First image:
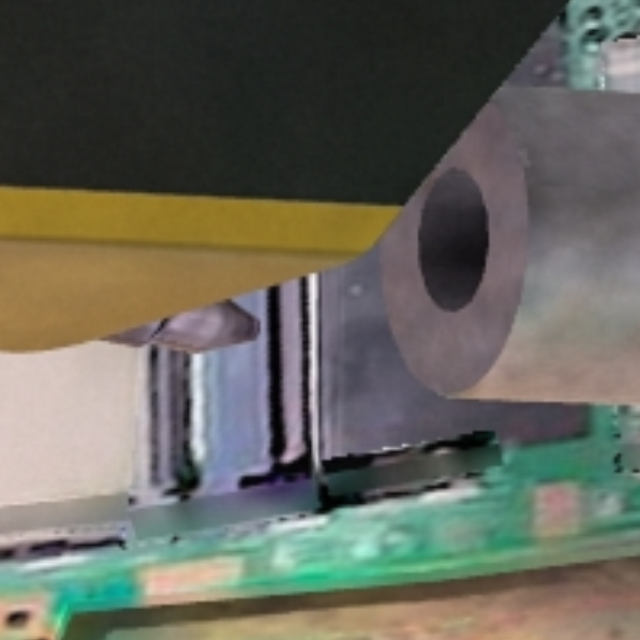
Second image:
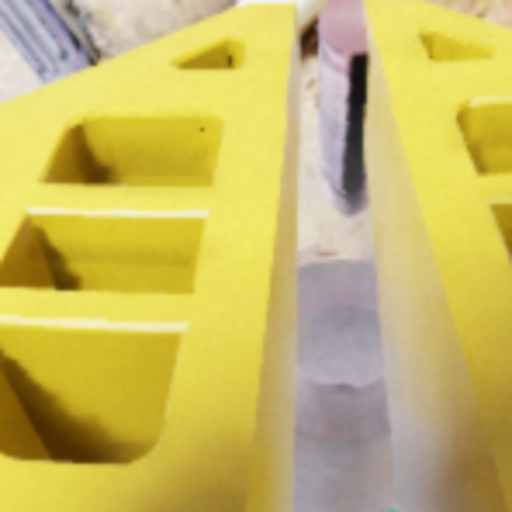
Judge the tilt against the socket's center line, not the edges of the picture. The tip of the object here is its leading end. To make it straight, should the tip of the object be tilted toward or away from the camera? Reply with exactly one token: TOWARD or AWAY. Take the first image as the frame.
TOWARD
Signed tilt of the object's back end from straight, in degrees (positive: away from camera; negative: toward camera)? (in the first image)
-7°
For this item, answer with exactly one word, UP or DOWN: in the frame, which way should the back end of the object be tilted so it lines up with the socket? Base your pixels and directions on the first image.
DOWN
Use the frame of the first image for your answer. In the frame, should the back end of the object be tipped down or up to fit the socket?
down
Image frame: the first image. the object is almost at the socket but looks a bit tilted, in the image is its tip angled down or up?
its tip is angled down.
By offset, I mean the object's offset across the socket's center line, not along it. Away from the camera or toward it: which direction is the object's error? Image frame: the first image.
Away from the camera.
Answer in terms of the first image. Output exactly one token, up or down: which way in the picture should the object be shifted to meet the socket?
up
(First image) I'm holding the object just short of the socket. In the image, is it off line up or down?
down
